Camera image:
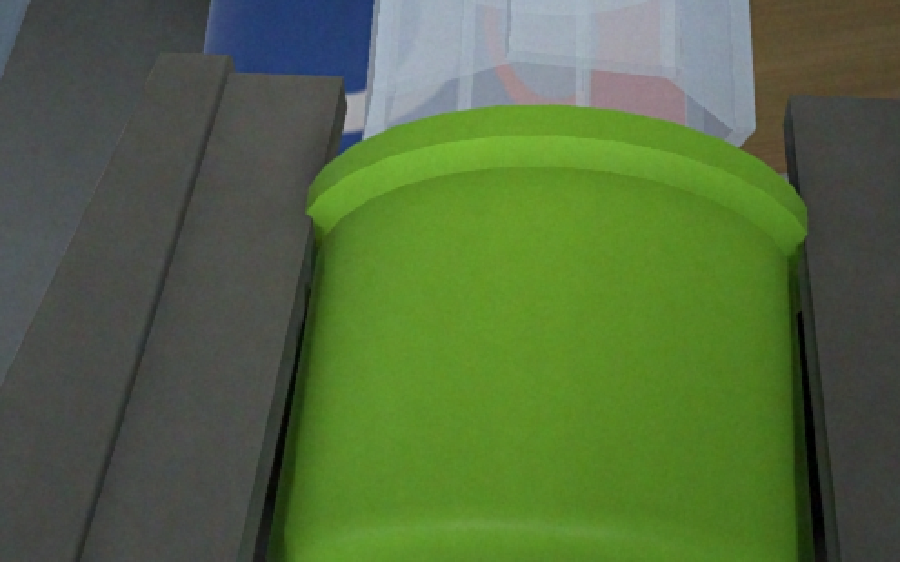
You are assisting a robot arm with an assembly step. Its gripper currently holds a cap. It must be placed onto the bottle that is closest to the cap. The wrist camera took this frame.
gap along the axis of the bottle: 7.8 mm
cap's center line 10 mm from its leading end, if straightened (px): (553, 405)
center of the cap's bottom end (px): (555, 250)

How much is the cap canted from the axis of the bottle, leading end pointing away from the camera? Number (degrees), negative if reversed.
+10

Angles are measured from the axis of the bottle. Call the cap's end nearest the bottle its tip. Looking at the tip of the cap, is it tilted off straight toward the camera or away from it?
Away
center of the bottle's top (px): (552, 142)
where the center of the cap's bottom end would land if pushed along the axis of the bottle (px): (557, 139)
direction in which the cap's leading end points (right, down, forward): [0.05, -0.83, 0.56]

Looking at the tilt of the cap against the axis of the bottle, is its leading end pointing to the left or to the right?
right
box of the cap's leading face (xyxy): [301, 105, 816, 353]
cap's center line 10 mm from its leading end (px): (548, 397)

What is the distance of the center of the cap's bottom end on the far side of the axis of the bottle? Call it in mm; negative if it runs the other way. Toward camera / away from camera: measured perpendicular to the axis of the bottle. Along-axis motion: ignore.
-0.5
